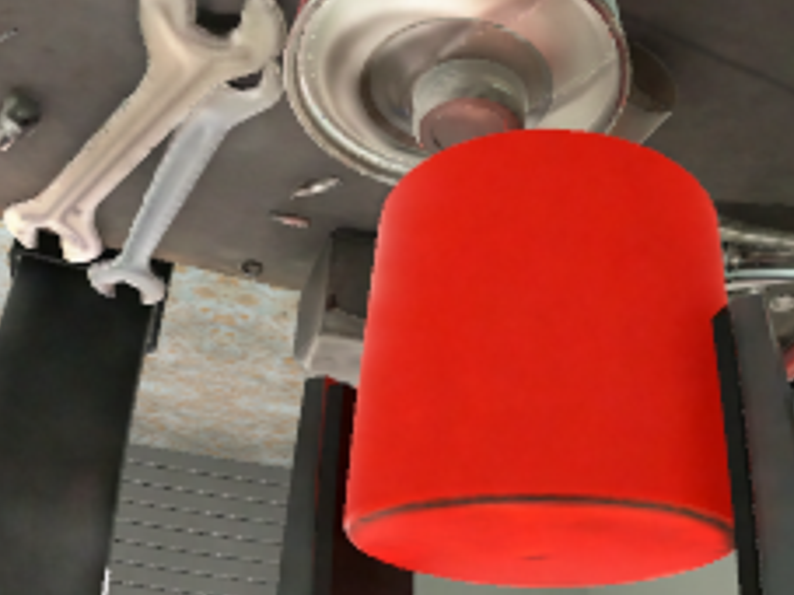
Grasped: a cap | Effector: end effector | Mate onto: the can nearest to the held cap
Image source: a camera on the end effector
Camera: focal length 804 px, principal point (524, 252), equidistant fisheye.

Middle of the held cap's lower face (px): (548, 245)
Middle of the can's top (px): (469, 133)
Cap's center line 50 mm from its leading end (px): (546, 544)
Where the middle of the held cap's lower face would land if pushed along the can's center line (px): (540, 114)
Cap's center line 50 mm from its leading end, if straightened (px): (566, 545)
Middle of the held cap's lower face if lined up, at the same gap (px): (468, 263)
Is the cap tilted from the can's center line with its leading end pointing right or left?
Right
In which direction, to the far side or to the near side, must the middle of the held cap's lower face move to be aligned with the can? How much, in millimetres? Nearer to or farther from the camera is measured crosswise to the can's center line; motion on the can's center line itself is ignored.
Far side, 4.8 mm
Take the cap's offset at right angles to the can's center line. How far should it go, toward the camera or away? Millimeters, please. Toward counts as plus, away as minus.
-4.8 mm
